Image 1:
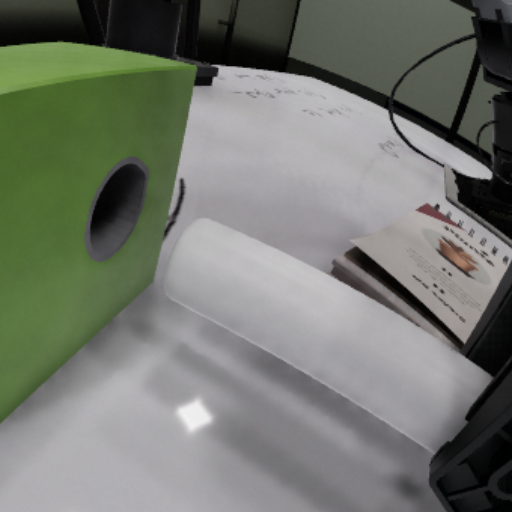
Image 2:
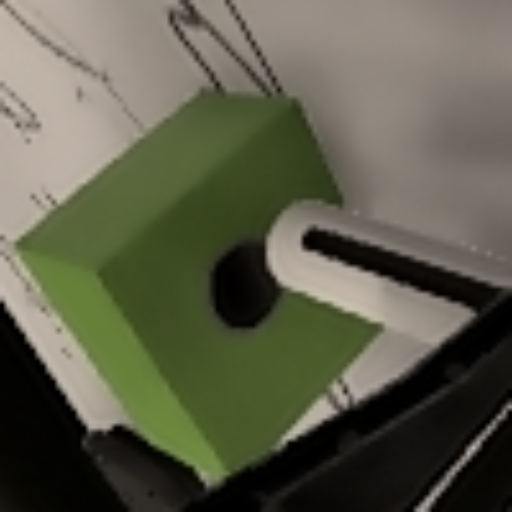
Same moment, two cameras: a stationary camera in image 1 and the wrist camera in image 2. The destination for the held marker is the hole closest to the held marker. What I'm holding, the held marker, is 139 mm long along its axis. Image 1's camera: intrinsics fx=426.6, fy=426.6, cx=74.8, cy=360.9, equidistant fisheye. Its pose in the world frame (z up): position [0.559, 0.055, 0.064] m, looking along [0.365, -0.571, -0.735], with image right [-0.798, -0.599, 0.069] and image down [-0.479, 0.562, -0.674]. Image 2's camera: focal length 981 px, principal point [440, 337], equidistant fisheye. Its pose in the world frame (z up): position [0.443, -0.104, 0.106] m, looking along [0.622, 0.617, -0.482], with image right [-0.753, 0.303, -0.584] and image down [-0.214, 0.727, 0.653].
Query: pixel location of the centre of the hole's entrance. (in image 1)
[119, 208]
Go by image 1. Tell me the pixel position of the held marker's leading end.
[183, 256]
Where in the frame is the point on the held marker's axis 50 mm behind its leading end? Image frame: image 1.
[420, 386]
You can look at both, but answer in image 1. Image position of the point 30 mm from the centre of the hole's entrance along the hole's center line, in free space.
[277, 280]
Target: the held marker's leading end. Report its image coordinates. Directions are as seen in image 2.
[297, 242]
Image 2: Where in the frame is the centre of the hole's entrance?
[246, 285]
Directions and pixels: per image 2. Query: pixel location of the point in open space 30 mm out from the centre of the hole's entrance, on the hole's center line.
[352, 315]
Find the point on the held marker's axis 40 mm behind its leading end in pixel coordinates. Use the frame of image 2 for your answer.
[459, 299]
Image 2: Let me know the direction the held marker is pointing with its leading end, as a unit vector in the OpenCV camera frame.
[-0.74, -0.29, 0.60]
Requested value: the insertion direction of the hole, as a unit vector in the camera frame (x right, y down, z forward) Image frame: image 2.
[-0.75, -0.21, 0.62]
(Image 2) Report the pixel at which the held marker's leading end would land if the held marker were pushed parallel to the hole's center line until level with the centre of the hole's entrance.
[259, 233]
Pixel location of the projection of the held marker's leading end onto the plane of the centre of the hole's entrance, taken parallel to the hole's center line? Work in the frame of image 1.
[132, 233]
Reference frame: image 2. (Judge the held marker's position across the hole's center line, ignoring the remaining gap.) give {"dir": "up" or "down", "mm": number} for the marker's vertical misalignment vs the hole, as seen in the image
{"dir": "up", "mm": 10}
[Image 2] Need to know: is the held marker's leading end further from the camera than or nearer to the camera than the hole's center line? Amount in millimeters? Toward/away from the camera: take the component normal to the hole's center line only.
0 mm
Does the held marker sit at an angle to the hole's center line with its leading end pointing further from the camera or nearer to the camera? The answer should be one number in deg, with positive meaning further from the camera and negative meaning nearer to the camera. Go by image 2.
-1
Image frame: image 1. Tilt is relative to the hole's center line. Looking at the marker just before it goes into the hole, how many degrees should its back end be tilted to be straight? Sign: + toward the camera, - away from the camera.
-5°
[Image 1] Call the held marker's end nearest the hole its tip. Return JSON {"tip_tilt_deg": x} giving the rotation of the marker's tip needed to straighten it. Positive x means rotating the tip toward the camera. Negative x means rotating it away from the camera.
{"tip_tilt_deg": 5}
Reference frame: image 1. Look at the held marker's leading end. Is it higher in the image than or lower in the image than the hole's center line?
Lower
